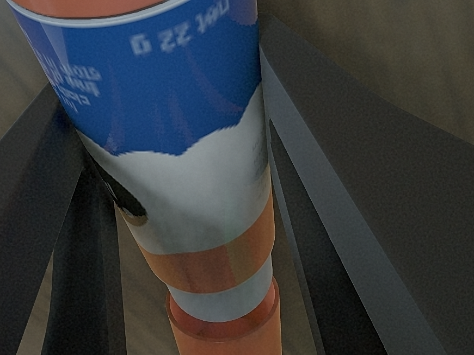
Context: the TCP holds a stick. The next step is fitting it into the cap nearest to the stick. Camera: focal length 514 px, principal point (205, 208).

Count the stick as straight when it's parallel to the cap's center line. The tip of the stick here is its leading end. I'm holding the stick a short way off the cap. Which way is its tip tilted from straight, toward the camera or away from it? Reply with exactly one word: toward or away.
away
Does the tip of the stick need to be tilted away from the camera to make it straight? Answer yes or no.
no
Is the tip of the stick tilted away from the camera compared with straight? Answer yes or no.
yes
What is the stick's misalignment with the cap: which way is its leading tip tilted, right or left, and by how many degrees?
Right, 3 degrees
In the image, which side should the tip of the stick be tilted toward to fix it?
Left
